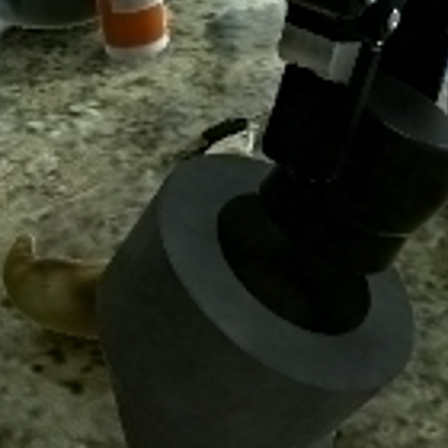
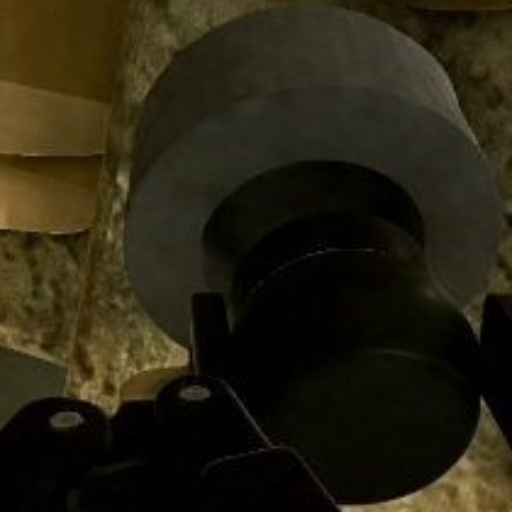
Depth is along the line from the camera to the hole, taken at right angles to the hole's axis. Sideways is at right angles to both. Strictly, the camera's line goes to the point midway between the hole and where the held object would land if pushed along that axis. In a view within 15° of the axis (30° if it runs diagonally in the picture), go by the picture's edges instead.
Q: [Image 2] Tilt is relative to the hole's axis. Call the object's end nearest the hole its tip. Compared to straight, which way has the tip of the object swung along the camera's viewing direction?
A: Away from the camera
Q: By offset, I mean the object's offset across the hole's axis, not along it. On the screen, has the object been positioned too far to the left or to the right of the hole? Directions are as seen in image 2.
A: It has been positioned too far to the right.
